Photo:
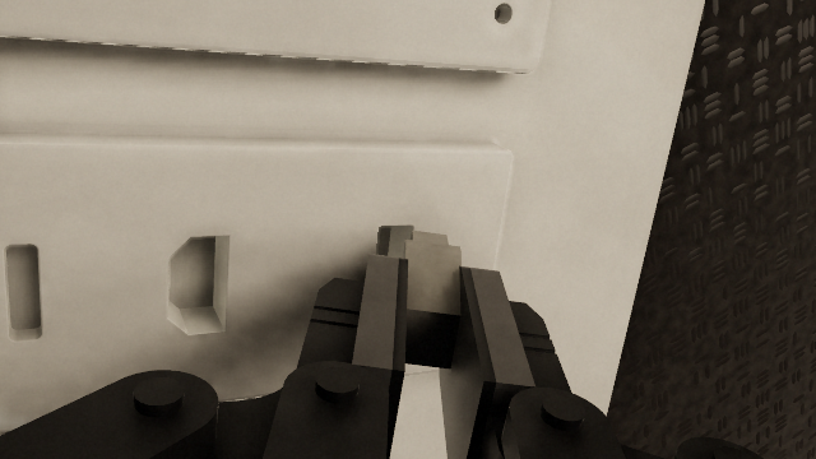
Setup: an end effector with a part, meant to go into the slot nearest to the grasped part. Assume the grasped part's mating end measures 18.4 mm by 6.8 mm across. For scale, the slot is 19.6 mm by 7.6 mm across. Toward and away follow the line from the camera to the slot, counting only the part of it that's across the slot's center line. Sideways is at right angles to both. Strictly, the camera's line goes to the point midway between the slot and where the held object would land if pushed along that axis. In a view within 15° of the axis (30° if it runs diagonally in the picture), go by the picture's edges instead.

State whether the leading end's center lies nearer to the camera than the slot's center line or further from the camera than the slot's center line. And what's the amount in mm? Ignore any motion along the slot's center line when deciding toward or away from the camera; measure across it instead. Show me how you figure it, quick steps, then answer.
Leading end at [422, 277], slot at [391, 272]
Gap along the axis ≈ 5.9 mm
Pushed straight in, it lands at [409, 265]
Its miss has a component of 8.4 px further from the camera
Scale that way ≈ 4.15 px/mm
Offset = 8.4 / 4.15 = 2.0 mm
Answer: 2.0 mm further

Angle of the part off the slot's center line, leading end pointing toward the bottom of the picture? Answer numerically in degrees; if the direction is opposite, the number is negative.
-16

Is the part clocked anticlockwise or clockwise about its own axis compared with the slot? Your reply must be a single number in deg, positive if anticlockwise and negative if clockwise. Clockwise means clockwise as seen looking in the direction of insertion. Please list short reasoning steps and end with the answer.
Across its leading end, its midline runs from [404, 274] to [439, 279]
Matched to the slot, that would run from [404, 275] to [439, 278]
So it's rolled about 1° clockwise
Answer: -1

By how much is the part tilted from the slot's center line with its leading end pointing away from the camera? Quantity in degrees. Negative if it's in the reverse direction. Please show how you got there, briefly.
Leading end at [422, 277]
20 mm back along its center line: [426, 323]
If it were straight, that would be at [474, 323]
The difference has a component of 28.2 px nearer to the camera
At about 4.58 px/mm, that's 28.2 / 4.58 = 6.2 mm
Its back end leans asin(6.2 / 20) = 18° that way, so its leading end points further from the camera
Answer: +18

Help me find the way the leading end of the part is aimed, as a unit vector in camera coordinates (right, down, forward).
[-0.02, -0.33, 0.94]

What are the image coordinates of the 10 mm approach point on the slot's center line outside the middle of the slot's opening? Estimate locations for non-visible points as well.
[413, 292]

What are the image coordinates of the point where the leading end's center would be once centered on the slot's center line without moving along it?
[403, 284]
